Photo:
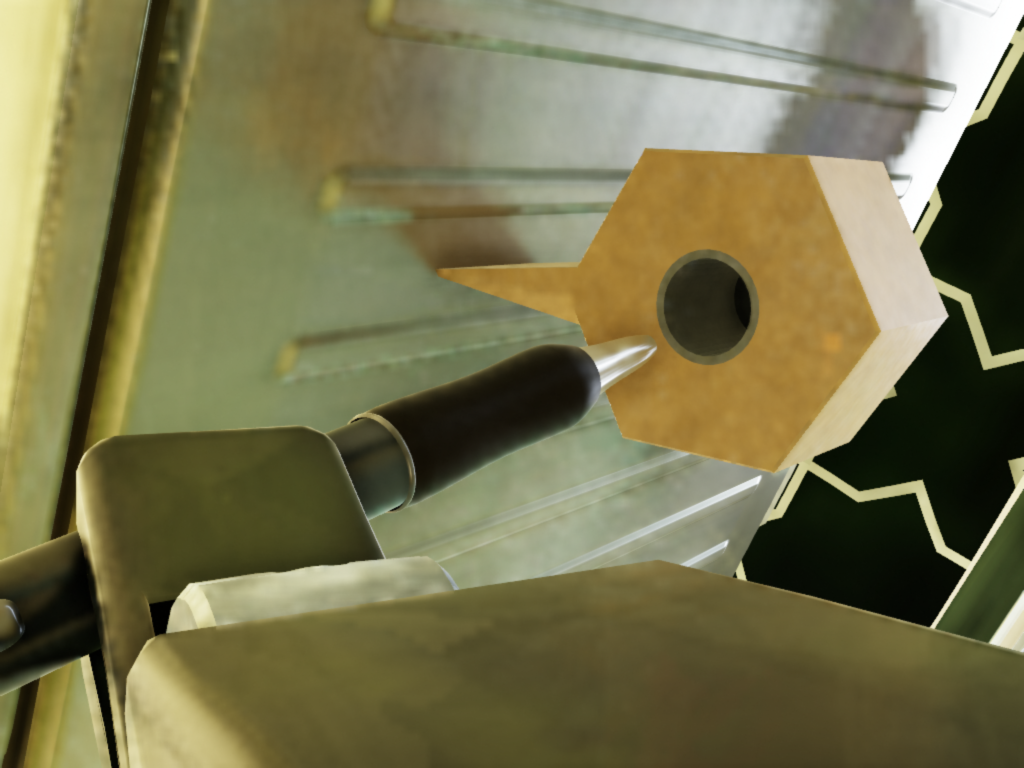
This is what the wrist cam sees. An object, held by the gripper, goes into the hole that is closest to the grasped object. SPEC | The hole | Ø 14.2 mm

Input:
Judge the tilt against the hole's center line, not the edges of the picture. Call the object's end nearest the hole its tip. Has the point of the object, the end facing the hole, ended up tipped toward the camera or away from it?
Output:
Toward the camera
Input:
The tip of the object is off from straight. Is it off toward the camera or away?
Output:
toward
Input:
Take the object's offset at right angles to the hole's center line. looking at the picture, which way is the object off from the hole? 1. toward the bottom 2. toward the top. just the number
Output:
1
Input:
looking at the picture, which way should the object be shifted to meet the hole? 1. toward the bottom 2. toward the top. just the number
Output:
2
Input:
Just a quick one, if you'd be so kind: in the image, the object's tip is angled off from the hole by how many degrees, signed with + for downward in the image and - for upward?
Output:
-8°
